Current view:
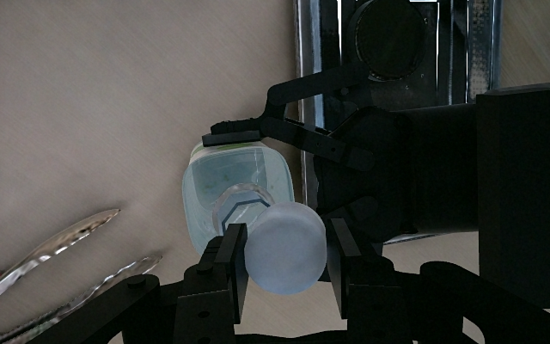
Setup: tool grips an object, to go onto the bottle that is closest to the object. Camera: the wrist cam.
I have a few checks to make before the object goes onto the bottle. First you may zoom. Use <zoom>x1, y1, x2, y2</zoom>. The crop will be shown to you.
<zoom>180, 144, 380, 344</zoom>
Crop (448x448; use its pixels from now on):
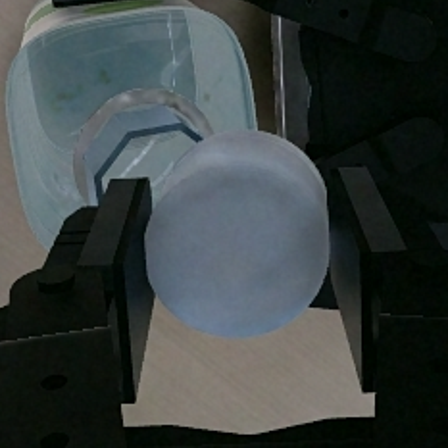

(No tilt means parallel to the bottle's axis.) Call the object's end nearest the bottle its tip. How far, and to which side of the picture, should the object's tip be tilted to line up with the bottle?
16.3° to the left

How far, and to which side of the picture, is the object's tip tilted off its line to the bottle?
16.3° to the right

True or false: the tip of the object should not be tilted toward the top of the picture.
True

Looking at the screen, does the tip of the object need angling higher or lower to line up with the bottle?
Lower

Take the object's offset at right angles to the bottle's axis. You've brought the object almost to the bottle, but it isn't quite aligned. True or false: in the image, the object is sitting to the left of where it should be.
False

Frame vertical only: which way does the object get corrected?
Toward the top

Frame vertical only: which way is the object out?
Toward the bottom

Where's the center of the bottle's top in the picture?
(163, 190)

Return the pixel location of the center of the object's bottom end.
(243, 210)

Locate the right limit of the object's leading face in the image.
(328, 211)

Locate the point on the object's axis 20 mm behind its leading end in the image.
(246, 254)

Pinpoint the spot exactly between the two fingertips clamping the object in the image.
(241, 237)

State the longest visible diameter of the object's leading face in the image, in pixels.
169 px

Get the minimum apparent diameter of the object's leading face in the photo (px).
158 px

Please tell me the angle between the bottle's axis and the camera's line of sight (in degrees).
21.4°

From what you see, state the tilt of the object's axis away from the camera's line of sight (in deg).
21.5°

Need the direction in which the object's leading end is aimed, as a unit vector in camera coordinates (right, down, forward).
[0.01, -0.21, 0.98]

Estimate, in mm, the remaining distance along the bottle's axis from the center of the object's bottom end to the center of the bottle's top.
8.6 mm

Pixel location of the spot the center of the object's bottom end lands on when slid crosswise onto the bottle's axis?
(173, 204)

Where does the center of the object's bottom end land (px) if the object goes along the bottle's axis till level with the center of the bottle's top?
(230, 196)

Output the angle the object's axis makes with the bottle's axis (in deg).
16.5°
